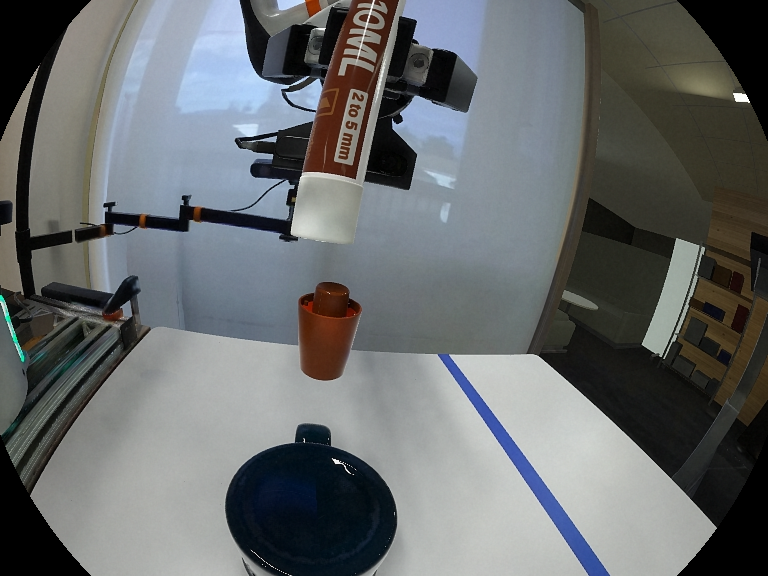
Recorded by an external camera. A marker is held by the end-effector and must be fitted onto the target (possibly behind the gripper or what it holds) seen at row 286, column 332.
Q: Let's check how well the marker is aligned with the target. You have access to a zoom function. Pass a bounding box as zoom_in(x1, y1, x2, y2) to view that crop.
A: zoom_in(200, 100, 480, 380)
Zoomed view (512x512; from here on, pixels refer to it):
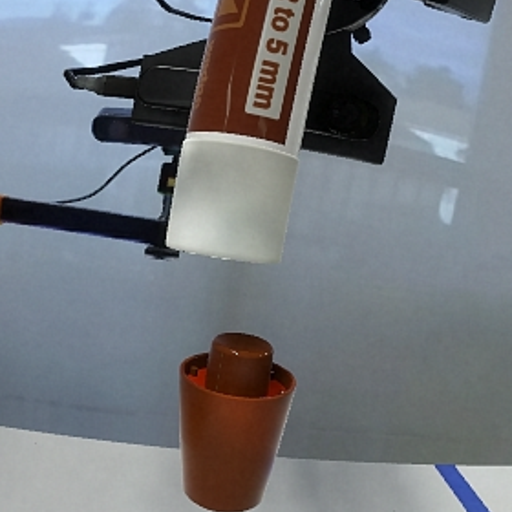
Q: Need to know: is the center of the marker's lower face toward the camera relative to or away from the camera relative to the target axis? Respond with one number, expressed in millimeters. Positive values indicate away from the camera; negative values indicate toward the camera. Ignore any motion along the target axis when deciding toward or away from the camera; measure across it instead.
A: +1.1
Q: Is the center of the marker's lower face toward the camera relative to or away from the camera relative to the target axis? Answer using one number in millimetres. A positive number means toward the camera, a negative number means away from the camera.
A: -1.1
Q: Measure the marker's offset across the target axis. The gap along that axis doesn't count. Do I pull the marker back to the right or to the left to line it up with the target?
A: right
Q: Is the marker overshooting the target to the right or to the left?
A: left
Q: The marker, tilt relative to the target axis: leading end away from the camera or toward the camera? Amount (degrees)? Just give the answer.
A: 5° toward
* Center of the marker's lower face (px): (222, 253)
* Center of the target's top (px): (243, 341)
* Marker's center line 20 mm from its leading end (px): (246, 124)
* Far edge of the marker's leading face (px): (225, 250)
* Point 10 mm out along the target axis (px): (252, 279)
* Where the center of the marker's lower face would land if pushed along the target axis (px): (211, 335)
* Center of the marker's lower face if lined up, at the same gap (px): (256, 260)
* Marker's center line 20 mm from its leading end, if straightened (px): (246, 123)
